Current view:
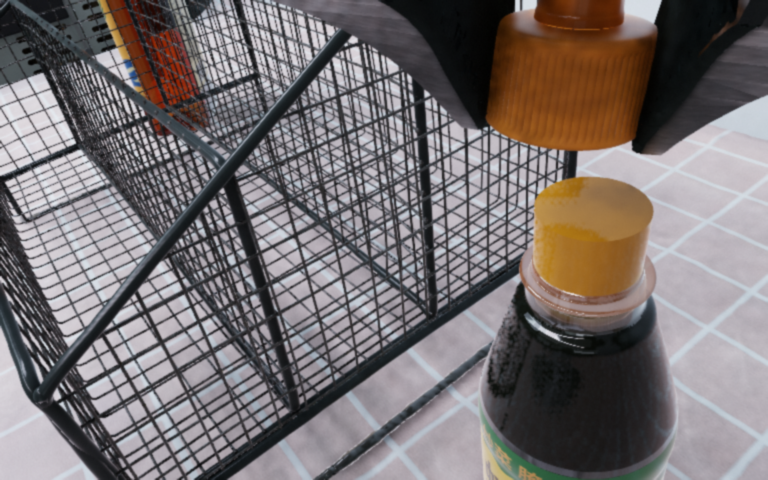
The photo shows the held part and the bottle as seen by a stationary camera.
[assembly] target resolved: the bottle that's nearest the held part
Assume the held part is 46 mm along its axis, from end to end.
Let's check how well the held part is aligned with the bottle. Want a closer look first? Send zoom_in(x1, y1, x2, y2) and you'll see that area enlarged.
zoom_in(348, 0, 768, 420)
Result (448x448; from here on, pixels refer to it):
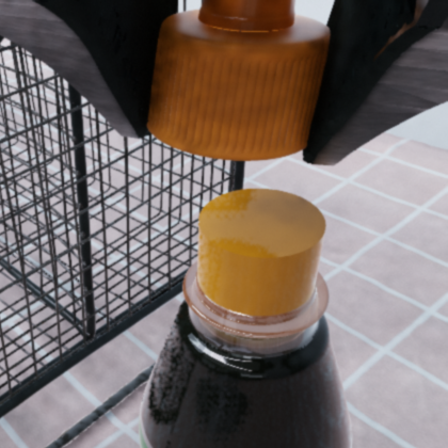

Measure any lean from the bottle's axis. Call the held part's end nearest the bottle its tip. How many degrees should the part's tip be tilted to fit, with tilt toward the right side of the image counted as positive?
6°

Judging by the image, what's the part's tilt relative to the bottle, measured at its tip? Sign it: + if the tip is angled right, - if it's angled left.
-6°

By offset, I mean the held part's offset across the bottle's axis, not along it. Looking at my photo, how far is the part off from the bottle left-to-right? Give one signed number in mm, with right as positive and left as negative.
-8 mm

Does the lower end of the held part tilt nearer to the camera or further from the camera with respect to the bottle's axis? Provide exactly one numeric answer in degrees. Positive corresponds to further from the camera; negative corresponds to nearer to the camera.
-7

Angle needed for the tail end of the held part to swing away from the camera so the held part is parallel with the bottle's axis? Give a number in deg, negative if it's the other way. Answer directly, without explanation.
-7

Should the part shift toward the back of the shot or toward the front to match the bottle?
Toward the front

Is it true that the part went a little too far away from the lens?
Yes
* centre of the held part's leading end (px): (227, 128)
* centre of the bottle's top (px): (260, 220)
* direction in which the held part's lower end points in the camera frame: [0.01, 0.84, 0.54]
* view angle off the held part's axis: 69 degrees
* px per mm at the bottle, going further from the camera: 2.7
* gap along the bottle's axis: 20 mm
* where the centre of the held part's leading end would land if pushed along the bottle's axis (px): (222, 214)
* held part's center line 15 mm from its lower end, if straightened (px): (230, 53)
